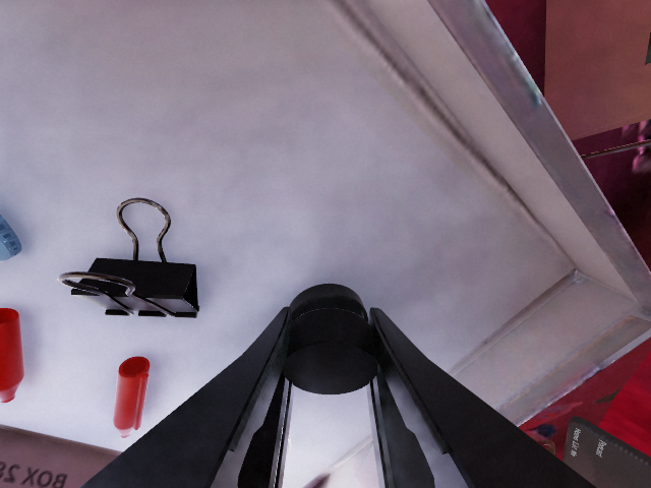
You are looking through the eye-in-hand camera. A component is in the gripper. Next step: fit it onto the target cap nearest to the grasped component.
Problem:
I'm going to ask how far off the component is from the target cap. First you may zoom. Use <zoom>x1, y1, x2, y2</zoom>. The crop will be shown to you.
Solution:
<zoom>260, 270, 400, 410</zoom>
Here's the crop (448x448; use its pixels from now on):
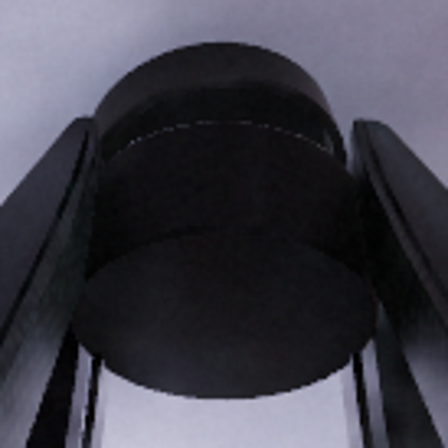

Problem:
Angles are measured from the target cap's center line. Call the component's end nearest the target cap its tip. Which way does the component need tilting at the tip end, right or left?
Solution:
Left

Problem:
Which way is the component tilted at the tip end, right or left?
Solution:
Right

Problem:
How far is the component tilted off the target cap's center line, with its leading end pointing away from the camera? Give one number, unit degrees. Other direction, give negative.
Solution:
-8

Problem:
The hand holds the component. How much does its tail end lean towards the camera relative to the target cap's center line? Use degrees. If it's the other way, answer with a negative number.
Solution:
-8

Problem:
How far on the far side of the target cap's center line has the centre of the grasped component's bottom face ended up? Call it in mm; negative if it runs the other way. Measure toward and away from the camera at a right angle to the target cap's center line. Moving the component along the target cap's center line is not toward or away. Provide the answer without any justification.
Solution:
0.3

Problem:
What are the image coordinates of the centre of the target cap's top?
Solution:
[218, 187]

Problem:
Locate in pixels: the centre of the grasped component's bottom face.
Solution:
[223, 213]

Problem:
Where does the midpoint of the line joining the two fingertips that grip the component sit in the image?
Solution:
[222, 164]

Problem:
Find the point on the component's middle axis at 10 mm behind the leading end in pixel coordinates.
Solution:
[224, 296]

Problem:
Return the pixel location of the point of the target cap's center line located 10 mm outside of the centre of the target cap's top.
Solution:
[230, 254]

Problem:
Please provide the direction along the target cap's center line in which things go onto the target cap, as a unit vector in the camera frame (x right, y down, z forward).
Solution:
[-0.12, -0.43, 0.90]

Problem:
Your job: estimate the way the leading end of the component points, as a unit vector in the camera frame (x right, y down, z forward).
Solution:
[0.00, -0.56, 0.83]

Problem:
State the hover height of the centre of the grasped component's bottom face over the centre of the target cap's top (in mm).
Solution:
3.9 mm

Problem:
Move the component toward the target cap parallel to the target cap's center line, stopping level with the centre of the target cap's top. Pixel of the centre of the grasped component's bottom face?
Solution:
[218, 189]

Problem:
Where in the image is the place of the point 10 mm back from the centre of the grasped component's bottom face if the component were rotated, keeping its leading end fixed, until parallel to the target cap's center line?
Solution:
[236, 286]
